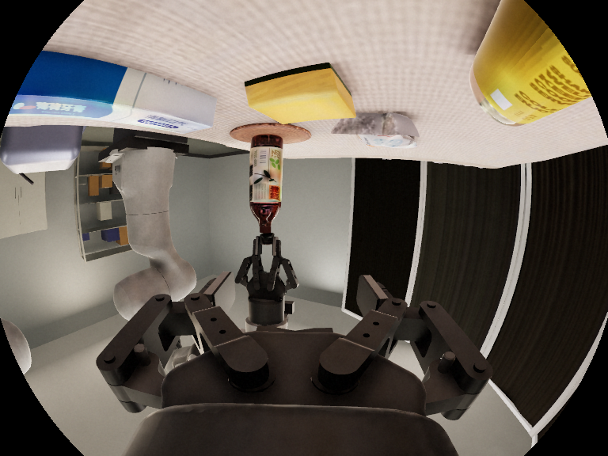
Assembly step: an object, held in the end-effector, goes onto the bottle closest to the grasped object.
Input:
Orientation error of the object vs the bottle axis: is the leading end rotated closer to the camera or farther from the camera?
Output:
Closer

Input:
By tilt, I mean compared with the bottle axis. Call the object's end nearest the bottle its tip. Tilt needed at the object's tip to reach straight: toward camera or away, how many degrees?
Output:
Away, 7°

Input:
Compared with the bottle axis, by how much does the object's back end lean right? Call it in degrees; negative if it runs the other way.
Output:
5

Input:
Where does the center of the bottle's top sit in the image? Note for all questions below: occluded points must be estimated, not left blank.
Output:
(265, 232)

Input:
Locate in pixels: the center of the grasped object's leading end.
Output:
(267, 234)

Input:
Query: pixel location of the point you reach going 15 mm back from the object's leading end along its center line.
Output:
(267, 241)

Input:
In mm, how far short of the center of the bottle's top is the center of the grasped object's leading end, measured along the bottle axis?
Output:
6.7 mm

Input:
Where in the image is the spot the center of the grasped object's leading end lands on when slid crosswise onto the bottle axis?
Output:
(265, 235)

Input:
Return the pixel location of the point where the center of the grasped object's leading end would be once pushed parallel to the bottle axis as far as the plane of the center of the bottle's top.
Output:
(267, 231)

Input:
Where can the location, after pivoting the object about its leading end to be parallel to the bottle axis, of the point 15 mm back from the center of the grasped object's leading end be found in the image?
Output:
(267, 241)
